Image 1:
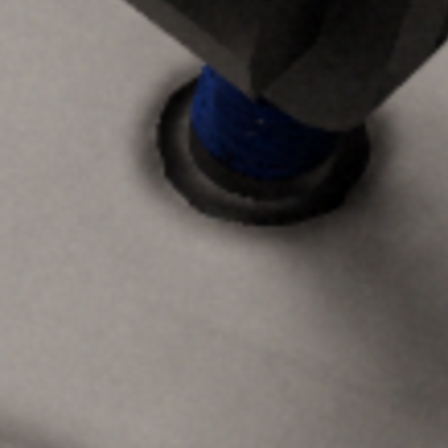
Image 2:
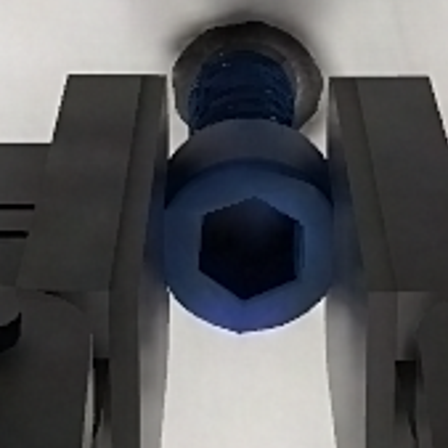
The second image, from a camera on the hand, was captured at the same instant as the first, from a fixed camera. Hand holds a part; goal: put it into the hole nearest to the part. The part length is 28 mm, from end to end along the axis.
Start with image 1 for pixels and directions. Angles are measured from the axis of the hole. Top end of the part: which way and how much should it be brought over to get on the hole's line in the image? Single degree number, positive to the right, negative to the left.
-5°
